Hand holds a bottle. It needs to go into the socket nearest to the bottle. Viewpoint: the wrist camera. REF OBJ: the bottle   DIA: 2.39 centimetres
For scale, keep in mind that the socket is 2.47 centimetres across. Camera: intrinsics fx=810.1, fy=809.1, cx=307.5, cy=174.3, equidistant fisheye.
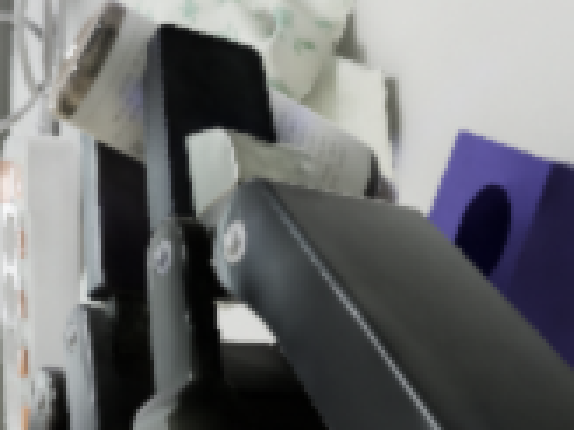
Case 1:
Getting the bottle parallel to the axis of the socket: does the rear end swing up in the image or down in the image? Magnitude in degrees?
down, 9 degrees
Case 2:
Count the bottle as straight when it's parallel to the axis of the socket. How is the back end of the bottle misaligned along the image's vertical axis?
Tilted up
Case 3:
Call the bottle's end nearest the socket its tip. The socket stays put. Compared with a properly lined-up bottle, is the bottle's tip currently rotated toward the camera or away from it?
The tip is rotated 11° away from the camera.
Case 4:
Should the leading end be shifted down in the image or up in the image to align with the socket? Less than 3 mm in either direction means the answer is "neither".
neither
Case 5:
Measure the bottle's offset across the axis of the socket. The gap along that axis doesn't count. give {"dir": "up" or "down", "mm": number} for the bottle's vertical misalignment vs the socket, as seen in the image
{"dir": "down", "mm": 2.1}
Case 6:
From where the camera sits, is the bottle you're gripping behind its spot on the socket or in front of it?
In front
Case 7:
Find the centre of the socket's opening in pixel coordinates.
x=480, y=235
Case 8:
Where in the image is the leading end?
x=373, y=212
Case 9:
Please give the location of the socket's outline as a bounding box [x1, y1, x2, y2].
[453, 184, 511, 288]
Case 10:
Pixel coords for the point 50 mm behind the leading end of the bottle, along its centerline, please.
x=168, y=103
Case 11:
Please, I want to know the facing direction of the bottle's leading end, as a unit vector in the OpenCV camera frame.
[0.79, 0.42, 0.44]
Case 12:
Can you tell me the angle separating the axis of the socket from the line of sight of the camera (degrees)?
62 degrees
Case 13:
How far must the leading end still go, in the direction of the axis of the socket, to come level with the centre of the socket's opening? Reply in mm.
28.3 mm
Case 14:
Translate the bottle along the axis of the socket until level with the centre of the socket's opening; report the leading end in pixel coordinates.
x=486, y=246
